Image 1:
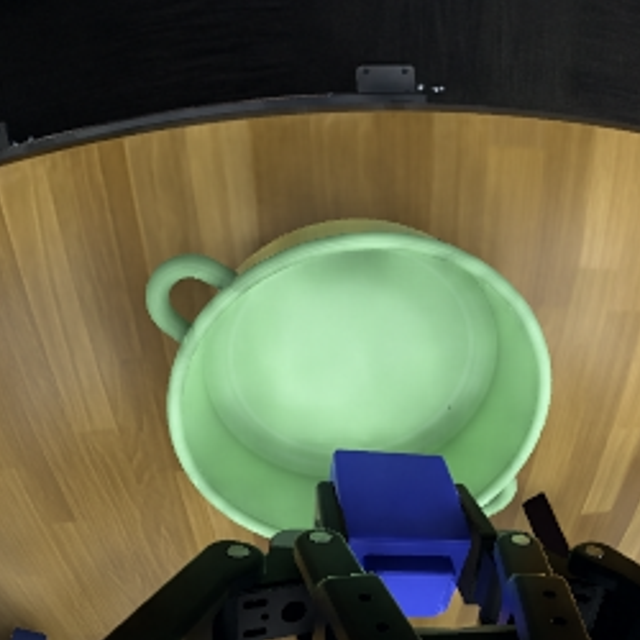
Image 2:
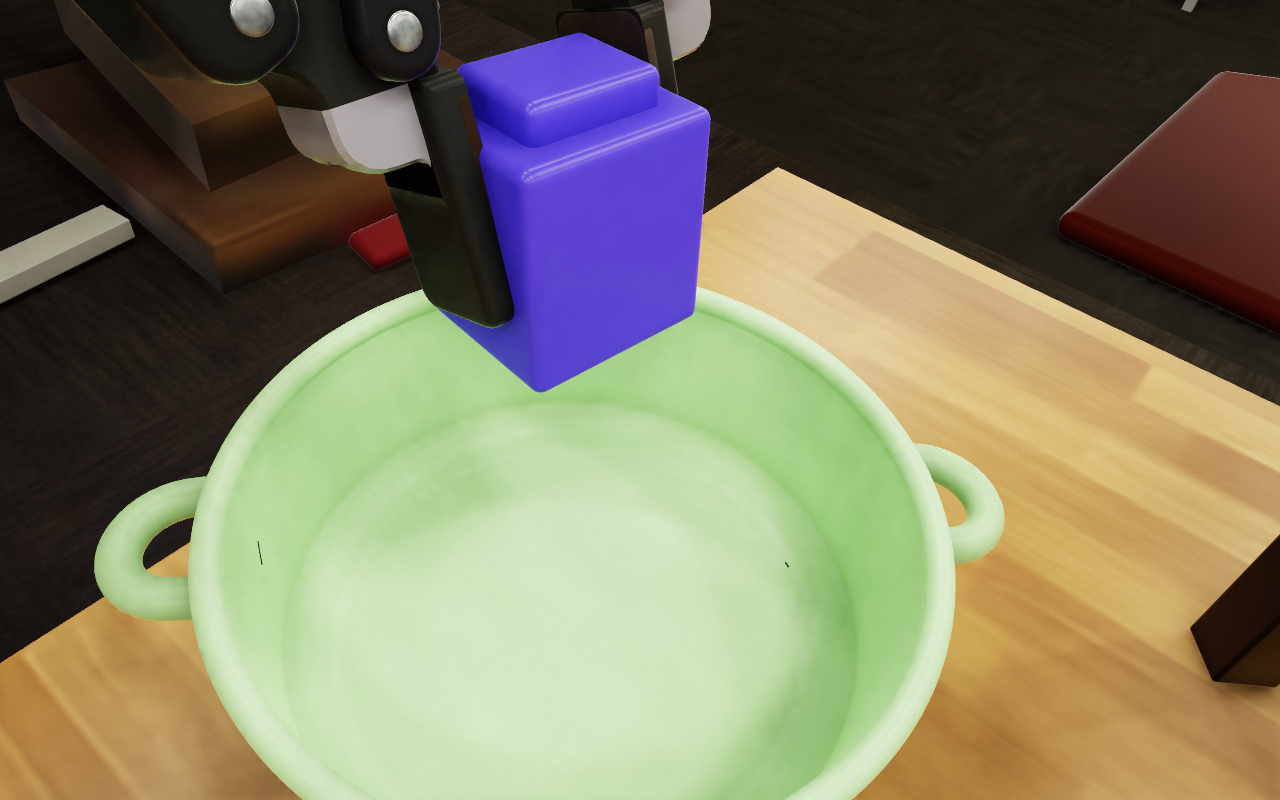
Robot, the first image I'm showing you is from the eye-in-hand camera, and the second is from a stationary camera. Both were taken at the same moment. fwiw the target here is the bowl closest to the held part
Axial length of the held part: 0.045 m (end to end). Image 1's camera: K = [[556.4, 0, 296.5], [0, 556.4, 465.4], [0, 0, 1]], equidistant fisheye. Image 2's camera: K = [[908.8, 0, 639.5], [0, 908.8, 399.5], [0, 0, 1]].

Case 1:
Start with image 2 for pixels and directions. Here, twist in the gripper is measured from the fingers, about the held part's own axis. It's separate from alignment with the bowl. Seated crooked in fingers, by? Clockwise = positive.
+2.7°
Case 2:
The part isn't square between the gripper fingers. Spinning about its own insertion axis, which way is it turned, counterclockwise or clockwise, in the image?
clockwise
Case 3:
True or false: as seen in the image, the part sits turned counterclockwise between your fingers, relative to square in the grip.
False
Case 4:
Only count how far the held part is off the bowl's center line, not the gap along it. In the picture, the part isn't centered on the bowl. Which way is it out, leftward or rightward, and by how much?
Leftward, 6 mm
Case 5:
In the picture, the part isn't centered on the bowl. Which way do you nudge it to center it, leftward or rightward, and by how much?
Rightward, 6 mm
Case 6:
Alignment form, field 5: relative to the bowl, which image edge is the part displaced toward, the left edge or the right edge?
Left edge
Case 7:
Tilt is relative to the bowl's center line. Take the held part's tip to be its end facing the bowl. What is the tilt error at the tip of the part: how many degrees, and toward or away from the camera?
3.1° toward the camera
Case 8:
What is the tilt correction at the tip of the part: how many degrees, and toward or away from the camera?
3.1° away from the camera
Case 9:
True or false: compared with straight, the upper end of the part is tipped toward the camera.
False
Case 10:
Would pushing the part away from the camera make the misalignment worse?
Yes
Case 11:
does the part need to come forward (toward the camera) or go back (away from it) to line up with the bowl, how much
forward, 4 mm
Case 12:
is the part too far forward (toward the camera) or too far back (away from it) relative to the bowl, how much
too far back, 4 mm
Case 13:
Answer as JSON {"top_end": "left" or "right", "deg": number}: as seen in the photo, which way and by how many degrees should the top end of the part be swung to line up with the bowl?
{"top_end": "right", "deg": 3.9}
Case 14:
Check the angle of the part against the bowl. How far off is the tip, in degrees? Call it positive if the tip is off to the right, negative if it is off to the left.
+3.9°
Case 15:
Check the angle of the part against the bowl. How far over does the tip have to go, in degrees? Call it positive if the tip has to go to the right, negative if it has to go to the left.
-3.9°
